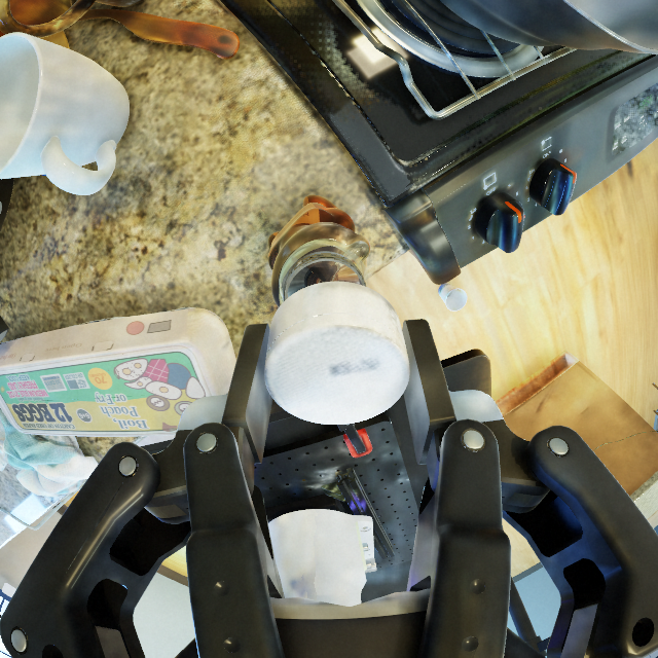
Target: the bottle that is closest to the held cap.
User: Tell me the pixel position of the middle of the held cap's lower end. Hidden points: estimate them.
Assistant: [335, 338]
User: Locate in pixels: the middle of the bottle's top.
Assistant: [326, 298]
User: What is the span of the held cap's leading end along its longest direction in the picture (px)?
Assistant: 131
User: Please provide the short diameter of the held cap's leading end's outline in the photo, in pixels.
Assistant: 102
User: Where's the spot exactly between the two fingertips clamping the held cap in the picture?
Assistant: [336, 344]
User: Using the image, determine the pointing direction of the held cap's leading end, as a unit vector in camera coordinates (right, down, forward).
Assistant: [-0.01, -0.61, 0.79]
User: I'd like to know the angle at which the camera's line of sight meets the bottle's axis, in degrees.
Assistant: 21
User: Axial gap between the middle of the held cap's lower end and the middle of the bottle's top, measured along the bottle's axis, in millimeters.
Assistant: 34 mm
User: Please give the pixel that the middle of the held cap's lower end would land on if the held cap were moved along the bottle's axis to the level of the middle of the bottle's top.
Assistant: [326, 299]
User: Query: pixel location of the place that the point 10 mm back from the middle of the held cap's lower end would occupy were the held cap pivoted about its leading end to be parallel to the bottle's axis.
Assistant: [339, 354]
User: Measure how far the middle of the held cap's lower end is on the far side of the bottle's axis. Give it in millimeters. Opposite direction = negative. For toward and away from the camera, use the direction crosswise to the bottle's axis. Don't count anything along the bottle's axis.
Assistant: 0
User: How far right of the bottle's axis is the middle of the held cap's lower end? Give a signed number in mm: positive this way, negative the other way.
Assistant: 0
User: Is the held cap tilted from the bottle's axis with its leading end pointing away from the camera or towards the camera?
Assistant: Towards
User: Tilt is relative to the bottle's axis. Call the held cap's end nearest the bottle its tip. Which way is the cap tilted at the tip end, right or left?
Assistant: Right
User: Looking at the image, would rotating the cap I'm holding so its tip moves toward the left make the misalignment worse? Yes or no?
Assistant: No
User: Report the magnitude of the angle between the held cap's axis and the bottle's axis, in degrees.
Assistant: 13
